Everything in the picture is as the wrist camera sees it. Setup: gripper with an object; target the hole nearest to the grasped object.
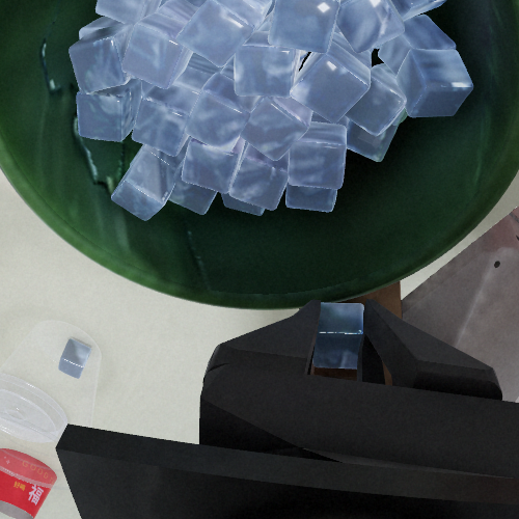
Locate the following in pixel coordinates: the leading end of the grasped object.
(339, 352)
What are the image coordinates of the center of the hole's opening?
(338, 355)
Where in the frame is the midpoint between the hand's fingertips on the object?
(340, 315)
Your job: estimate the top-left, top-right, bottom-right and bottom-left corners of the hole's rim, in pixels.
(315, 335), (365, 338), (364, 377), (310, 374)
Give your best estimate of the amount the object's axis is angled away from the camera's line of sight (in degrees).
44.5 degrees
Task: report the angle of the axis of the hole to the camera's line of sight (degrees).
39.4 degrees
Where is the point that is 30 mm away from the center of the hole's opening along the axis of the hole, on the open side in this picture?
(341, 298)
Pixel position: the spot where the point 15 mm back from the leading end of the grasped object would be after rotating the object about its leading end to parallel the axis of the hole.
(340, 325)
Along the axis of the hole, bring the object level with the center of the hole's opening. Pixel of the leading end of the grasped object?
(338, 356)
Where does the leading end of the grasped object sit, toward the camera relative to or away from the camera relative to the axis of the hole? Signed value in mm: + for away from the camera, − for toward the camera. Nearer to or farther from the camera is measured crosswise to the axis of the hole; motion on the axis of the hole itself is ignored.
0
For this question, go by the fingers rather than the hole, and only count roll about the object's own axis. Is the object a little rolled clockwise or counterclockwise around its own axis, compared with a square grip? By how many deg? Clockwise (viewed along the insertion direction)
clockwise, 0.1 degrees
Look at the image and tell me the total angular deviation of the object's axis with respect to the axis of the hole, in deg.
5.1 degrees
